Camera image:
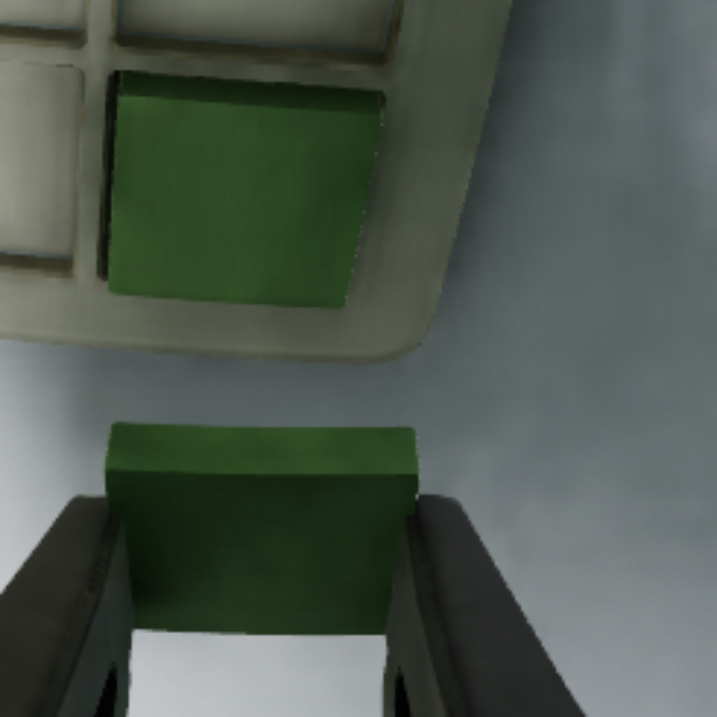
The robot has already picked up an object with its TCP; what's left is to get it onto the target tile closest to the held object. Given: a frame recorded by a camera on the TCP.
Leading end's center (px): (262, 515)
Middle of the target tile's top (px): (238, 211)
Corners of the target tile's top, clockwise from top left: (116, 92), (386, 113), (345, 311), (105, 295)
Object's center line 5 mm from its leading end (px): (260, 560)
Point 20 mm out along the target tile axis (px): (242, 352)
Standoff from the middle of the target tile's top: 26.6 mm
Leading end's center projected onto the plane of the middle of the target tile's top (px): (254, 318)
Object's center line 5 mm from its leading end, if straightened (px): (264, 560)
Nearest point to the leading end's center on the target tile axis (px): (243, 409)
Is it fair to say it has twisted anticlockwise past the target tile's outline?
Yes
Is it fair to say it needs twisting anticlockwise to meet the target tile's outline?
No
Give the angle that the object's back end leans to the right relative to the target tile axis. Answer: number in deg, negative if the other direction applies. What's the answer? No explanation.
-3
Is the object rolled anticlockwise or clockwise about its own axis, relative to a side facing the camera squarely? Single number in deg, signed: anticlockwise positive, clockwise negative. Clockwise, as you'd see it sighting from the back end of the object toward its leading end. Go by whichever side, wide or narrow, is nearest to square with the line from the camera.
1
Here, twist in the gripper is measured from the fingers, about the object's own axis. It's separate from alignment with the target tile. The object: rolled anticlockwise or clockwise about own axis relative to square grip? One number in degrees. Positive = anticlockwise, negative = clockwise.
1
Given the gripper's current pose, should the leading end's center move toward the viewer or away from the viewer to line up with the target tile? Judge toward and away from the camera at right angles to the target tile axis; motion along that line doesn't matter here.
Toward
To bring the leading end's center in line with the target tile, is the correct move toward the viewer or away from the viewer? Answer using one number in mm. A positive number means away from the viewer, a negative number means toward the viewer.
-14.6
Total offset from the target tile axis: 14.6 mm
